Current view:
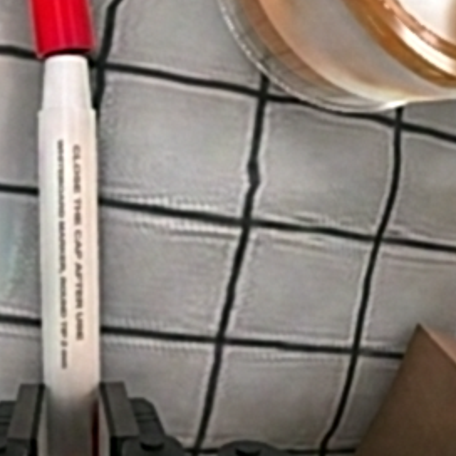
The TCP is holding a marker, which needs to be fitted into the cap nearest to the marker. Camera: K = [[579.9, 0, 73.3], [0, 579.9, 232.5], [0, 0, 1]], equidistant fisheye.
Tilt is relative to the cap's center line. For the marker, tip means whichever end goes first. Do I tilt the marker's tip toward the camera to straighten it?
Yes.
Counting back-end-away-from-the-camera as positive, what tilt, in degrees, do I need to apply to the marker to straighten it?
7 degrees
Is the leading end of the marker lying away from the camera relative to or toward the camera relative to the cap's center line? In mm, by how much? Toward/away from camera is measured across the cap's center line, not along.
Hard to tell from this view: somewhere between 4 mm toward and 10 mm away. A closer look or another angle would help.
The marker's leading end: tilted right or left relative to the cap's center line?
right
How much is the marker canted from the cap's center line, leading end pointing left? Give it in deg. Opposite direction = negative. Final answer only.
-7
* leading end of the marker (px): (66, 59)
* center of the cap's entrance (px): (66, 53)
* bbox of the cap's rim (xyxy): [41, 47, 91, 57]
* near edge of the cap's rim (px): (66, 49)
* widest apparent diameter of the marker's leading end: 42 px
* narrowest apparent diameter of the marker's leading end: 11 px
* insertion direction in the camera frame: [-0.14, -0.98, -0.16]
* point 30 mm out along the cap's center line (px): (82, 163)
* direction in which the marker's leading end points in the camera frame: [-0.02, -1.00, -0.04]
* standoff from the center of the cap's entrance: 2 mm
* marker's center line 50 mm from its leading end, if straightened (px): (92, 244)
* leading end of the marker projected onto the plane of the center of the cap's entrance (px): (64, 52)
